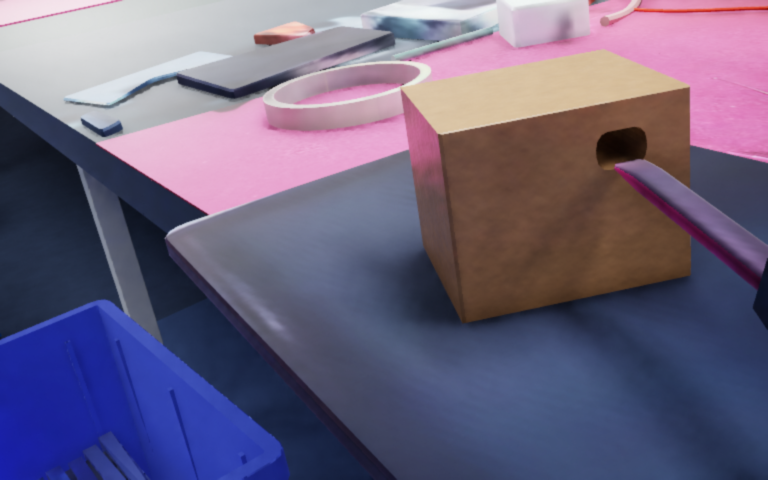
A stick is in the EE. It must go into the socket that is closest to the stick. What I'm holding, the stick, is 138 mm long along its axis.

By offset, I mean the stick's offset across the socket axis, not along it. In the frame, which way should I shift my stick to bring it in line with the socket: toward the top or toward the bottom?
top

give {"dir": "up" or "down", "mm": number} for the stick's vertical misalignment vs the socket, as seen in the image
{"dir": "down", "mm": 1.9}

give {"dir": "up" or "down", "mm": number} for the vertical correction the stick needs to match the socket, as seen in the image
{"dir": "up", "mm": 1.9}

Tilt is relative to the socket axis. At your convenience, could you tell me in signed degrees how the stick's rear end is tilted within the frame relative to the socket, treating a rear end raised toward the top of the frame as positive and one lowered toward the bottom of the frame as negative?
-2°

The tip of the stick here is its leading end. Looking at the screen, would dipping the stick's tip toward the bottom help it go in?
Yes
